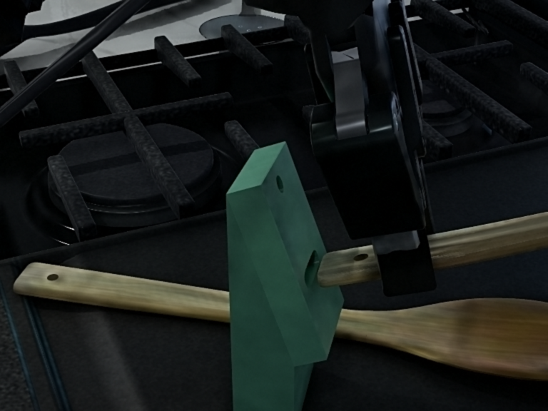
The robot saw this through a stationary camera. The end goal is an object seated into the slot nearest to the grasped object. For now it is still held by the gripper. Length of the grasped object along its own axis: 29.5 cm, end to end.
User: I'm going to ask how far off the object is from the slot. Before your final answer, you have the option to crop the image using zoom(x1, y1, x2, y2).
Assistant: zoom(238, 101, 548, 411)
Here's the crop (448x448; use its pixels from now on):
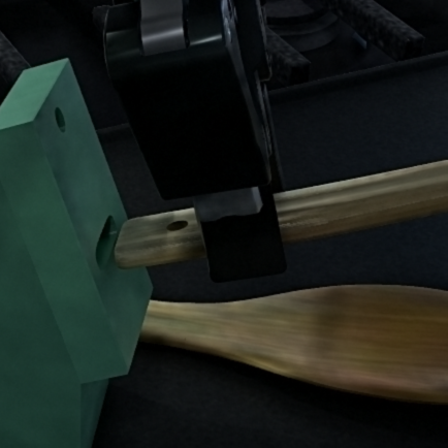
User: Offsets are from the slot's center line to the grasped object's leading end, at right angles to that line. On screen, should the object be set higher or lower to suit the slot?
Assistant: higher
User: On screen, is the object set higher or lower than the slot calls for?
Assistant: lower
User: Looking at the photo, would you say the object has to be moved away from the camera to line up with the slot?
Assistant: No
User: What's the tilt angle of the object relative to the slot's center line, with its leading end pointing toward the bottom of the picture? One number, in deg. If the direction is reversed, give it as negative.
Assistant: -1
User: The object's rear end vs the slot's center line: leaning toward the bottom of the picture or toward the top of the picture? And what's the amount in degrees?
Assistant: down, 1°
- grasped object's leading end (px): [120, 244]
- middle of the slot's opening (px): [106, 242]
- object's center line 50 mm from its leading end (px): [289, 207]
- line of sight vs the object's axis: 74°
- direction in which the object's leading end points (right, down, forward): [-0.93, 0.23, 0.30]
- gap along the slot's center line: 2.7 mm
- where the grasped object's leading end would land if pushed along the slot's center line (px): [112, 246]
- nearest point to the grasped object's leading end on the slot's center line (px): [115, 240]
